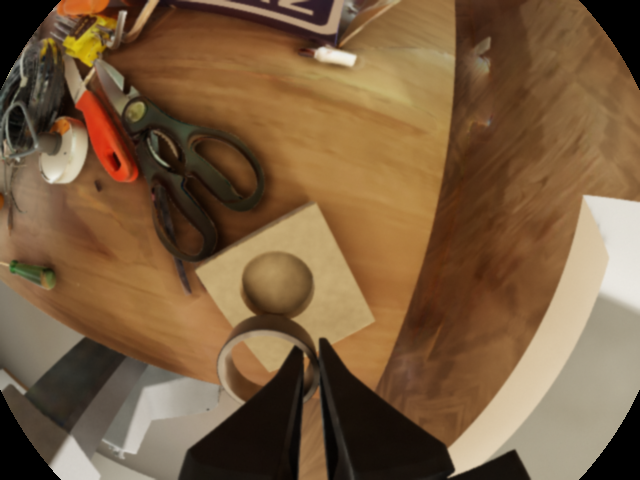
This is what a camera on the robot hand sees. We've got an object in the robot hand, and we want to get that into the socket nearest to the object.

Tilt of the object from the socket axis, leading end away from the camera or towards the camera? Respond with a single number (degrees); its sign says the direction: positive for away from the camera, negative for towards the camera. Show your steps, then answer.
Leading end at (270, 355)
10 mm back along its center line: (269, 366)
If it were straight, that would be at (269, 369)
The difference has a component of 2.4 px towards the camera
At about 1.61 px/mm, that's 2.4 / 1.61 = 1.5 mm
Its tail end leans asin(1.5 / 10) = 9° that way, so its leading end points away from the camera
Answer: 9
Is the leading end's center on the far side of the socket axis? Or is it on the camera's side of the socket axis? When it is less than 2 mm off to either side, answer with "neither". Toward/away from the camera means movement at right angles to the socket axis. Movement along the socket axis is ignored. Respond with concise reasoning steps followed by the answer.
Leading end at (270, 355), socket at (276, 288)
Gap along the axis ≈ 38.0 mm
Pushed straight in, it lands at (272, 318)
Its miss has a component of 31.0 px away from the camera
Scale that way ≈ 1.47 px/mm
Offset = 31.0 / 1.47 = 21.1 mm
Answer: far side
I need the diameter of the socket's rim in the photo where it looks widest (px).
76
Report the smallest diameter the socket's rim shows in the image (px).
70
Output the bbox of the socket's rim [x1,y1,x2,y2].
[239, 250, 314, 321]
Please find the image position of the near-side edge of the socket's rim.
(280, 251)
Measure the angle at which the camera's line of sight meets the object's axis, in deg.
30
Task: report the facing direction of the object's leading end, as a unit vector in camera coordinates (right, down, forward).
[-0.13, -0.04, 0.99]
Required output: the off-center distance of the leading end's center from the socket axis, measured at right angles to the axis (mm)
21.1
